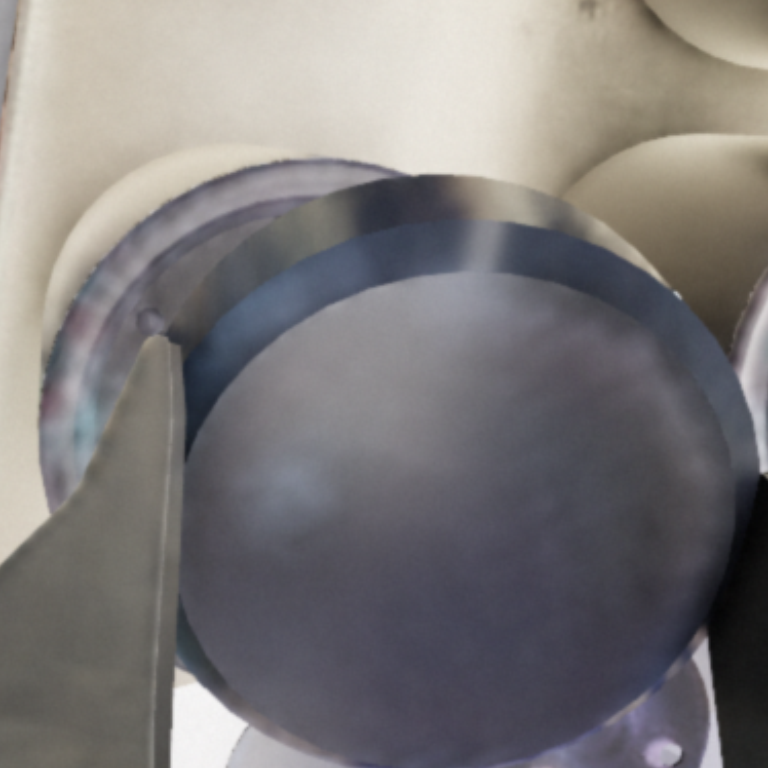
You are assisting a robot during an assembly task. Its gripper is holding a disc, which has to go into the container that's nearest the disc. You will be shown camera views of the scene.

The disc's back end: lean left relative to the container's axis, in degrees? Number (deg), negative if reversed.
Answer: 4
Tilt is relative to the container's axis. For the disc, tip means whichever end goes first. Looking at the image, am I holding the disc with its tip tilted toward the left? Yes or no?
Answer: No
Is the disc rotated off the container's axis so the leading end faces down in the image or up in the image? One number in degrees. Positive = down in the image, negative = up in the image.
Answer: -14
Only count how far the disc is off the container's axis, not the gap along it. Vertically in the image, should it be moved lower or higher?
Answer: Lower
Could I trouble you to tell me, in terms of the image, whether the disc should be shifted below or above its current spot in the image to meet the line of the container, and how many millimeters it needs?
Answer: Below, 7.8 mm
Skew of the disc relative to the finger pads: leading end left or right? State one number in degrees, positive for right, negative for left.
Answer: 0
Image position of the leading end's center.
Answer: (422, 448)
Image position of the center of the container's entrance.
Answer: (316, 435)
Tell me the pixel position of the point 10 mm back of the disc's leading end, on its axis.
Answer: (439, 495)
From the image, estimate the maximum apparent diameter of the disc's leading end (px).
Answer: 573
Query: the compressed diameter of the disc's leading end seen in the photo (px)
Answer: 509
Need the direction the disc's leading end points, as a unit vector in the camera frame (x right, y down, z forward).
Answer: [-0.02, -0.34, 0.94]
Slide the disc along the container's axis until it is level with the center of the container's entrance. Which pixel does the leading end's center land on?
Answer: (342, 376)
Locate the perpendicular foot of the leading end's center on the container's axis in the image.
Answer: (388, 523)
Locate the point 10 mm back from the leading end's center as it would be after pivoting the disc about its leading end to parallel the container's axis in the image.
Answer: (448, 472)
